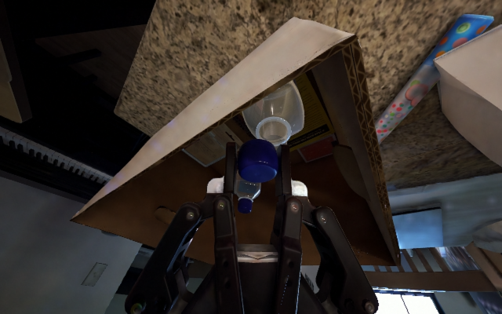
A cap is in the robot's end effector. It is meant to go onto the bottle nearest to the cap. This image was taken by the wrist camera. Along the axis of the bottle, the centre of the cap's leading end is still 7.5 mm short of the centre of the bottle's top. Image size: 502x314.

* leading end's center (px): [257, 151]
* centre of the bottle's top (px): [273, 145]
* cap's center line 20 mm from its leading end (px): [257, 172]
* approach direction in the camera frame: [0.10, -0.71, 0.69]
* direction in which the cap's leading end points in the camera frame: [0.00, -0.78, 0.62]
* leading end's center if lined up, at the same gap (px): [273, 151]
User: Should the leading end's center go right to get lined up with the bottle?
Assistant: yes
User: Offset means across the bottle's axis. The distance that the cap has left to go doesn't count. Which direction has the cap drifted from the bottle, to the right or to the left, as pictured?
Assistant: It has drifted to the left.
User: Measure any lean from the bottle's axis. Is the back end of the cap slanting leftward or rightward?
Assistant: It slants rightward.
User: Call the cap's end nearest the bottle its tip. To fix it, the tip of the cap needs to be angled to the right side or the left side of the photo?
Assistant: It needs to be angled to the right side.
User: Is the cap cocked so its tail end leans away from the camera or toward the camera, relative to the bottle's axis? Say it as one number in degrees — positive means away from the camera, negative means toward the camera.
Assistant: 6
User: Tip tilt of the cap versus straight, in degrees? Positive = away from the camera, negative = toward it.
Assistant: -6°
